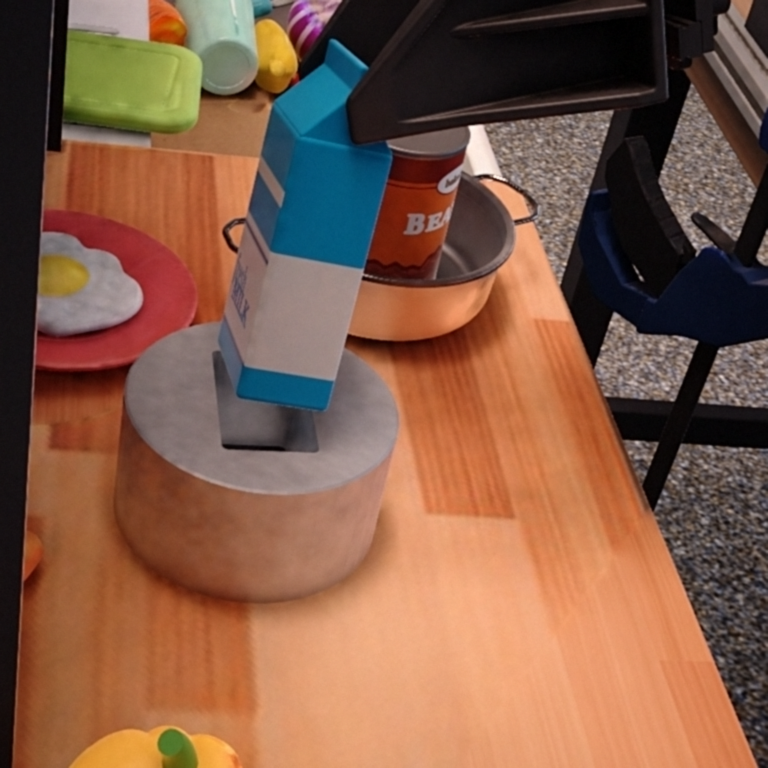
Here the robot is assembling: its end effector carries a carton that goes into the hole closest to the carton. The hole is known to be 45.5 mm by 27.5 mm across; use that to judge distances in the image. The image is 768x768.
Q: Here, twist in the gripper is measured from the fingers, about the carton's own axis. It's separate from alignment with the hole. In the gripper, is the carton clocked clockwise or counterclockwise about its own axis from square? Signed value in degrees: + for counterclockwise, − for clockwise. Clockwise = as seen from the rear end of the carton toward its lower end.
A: -5
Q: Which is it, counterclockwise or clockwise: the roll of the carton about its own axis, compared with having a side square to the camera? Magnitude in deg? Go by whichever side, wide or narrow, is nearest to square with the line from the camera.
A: counterclockwise, 14°
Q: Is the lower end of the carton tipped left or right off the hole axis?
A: left
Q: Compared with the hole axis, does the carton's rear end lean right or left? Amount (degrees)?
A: right, 4°
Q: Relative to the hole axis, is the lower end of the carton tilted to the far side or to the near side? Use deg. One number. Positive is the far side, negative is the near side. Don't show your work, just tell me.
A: -17
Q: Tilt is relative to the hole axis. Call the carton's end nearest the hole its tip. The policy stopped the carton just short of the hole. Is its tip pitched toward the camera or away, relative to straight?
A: Its tip is pitched toward the camera.
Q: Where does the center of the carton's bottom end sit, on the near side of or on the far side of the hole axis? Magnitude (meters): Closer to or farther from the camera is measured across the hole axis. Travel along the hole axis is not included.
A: near side, 0.0001 m
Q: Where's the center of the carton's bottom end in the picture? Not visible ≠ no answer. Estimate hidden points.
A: (269, 377)
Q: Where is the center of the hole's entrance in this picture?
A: (263, 399)
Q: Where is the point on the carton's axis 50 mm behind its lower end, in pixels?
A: (310, 210)
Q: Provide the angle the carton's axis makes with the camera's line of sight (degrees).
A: 71°
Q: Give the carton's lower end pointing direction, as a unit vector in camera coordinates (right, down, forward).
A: [-0.25, 0.91, 0.32]
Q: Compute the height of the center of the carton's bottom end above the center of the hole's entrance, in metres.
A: 0.0085 m
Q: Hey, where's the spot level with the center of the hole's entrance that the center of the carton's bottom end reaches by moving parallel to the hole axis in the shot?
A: (265, 400)
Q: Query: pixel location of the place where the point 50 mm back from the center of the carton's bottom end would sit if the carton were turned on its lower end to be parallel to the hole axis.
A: (295, 229)
